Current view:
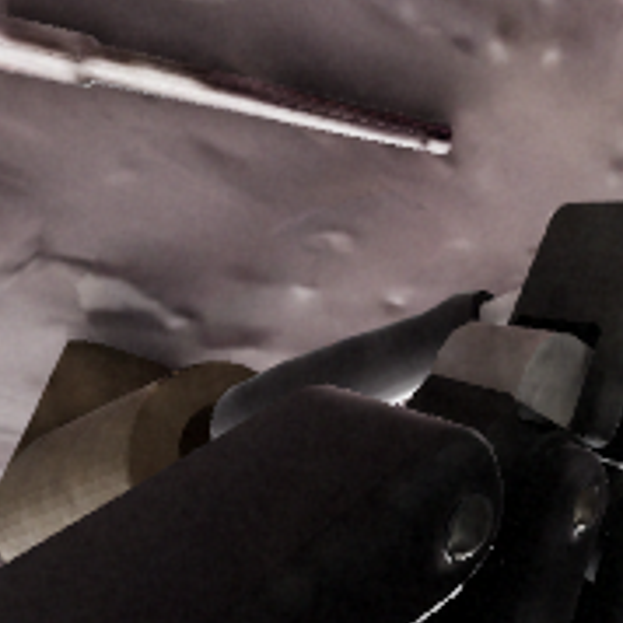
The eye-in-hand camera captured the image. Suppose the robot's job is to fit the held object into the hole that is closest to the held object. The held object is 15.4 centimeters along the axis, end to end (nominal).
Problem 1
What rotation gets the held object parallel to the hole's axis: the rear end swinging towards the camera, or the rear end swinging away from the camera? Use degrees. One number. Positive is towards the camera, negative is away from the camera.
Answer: 0
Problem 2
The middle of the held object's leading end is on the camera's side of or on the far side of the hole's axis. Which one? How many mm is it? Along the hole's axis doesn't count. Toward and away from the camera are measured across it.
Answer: Camera's side, 8 mm
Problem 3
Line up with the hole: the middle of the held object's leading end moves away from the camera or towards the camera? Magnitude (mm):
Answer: Away, 8 mm
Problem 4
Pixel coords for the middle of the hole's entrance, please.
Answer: (224, 444)
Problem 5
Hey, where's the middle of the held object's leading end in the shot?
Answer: (230, 428)
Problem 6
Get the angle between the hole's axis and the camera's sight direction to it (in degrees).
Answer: 35°
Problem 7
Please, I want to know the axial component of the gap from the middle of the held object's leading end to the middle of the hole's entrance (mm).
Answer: 15 mm
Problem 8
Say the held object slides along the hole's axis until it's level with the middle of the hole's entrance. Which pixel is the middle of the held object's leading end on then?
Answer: (188, 445)
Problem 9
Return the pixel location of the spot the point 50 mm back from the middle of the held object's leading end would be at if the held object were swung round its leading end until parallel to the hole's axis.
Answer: (392, 363)
